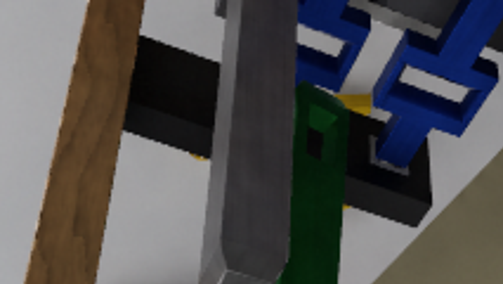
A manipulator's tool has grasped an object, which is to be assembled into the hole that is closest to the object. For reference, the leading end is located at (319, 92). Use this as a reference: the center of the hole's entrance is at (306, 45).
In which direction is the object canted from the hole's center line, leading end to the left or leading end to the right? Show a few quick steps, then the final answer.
Leading end at (319, 92)
30 mm back along its center line: (309, 209)
If it were straight, that would be at (317, 195)
The difference has a component of 7.8 px to the left
At about 5.48 px/mm, that's 7.8 / 5.48 = 1.4 mm
Its tail end leans asin(1.4 / 30) = 3° that way, so its leading end points to the right
So: Right

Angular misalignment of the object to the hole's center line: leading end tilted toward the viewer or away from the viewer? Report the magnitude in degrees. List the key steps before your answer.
If it were straight, the object would be seen about 35° from end-on
It's seen about 42° from end-on
Its tail end leans 42 - 35 = 7° away from the viewer, so its leading end points toward the viewer
So: 7 degrees toward

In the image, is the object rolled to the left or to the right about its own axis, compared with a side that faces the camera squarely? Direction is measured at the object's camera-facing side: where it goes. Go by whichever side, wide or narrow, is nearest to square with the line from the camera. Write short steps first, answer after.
Across its leading end, its midline runs from (297, 80) to (340, 103)
Square to the camera, that would run from (293, 90) to (344, 93)
So it's rolled about 30° to the right
So: Right

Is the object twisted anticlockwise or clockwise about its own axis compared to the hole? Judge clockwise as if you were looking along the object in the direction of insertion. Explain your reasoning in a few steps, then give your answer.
Across its leading end, its midline runs from (297, 80) to (340, 103)
Matched to the hole, that would run from (295, 83) to (342, 100)
So it's rolled about 10° clockwise
So: Clockwise

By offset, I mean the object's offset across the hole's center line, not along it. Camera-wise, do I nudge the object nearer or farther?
farther

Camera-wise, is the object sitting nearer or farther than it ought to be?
nearer

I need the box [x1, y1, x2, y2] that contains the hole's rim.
[260, 16, 352, 73]

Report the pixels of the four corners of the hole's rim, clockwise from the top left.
(273, 16), (352, 45), (338, 73), (260, 46)

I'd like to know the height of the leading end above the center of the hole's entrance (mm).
18.2

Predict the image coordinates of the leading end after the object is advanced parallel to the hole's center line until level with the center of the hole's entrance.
(320, 37)
